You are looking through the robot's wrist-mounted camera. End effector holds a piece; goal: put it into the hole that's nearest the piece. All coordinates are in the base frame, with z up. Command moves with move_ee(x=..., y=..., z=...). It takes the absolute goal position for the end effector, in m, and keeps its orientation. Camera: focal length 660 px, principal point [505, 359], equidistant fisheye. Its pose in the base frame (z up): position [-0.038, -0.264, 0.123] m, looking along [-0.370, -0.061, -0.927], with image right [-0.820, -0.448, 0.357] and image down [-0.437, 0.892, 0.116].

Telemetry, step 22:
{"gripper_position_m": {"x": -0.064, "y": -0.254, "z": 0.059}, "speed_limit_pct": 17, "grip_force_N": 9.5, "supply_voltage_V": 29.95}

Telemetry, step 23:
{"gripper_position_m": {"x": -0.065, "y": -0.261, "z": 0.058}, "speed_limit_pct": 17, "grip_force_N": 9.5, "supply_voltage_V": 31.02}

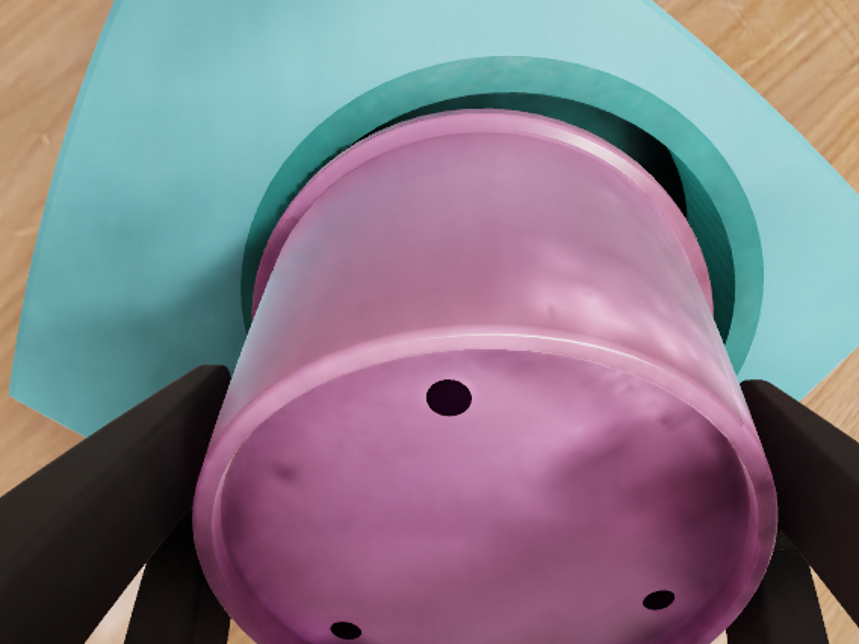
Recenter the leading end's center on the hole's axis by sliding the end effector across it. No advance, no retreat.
move_ee(x=-0.068, y=-0.262, z=0.058)

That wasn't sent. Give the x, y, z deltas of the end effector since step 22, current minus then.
{"x": -0.001, "y": -0.007, "z": -0.001}

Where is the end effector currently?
{"x": -0.065, "y": -0.261, "z": 0.058}

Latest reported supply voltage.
31.02 V
